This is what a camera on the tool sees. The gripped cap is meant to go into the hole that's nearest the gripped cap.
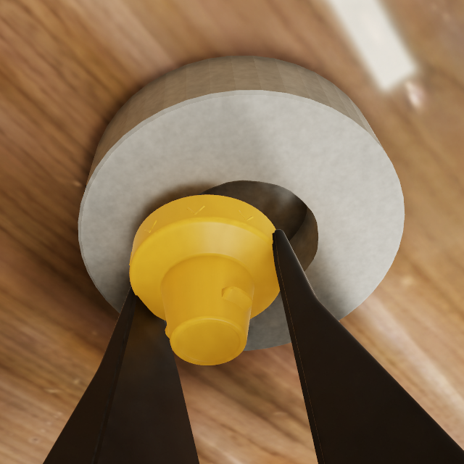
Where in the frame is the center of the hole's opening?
(243, 245)
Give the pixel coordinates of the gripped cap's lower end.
(207, 253)
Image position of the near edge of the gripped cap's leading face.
(200, 194)
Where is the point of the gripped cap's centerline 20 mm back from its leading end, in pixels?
(208, 308)
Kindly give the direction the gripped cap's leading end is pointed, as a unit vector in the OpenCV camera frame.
[-0.05, -0.64, 0.76]
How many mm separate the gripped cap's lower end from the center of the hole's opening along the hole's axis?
5.9 mm
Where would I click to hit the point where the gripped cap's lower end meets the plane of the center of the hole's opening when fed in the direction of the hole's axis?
(206, 240)
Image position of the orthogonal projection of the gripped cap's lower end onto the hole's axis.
(245, 258)
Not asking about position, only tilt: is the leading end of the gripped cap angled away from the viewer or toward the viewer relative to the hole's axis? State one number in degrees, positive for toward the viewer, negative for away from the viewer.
3
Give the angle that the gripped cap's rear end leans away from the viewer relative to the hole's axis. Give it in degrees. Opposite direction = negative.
3
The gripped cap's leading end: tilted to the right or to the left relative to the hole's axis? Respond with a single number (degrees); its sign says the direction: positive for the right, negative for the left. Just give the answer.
1
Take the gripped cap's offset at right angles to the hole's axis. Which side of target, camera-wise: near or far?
Near.
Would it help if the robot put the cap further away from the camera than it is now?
Yes
